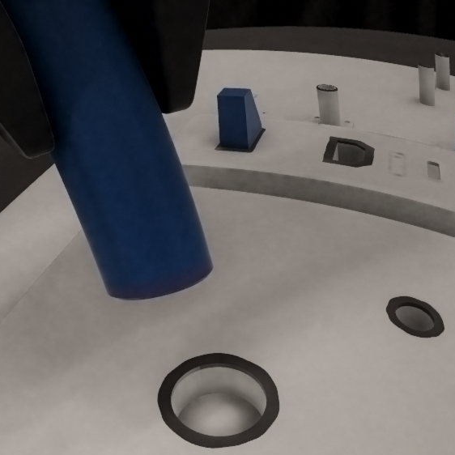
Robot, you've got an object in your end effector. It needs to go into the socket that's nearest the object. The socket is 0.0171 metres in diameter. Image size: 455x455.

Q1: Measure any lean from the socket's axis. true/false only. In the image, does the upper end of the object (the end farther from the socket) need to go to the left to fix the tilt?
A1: false

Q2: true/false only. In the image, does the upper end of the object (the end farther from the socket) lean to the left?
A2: true

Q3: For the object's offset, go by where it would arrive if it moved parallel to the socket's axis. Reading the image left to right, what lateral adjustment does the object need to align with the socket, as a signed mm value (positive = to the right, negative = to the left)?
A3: +7 mm

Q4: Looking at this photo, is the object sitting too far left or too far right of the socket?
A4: It's sitting too far left.

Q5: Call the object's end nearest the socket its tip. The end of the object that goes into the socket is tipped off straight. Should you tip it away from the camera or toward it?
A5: away

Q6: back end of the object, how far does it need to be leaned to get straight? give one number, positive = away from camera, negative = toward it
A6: -17.9°

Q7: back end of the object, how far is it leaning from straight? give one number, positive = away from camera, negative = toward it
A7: +17.9°
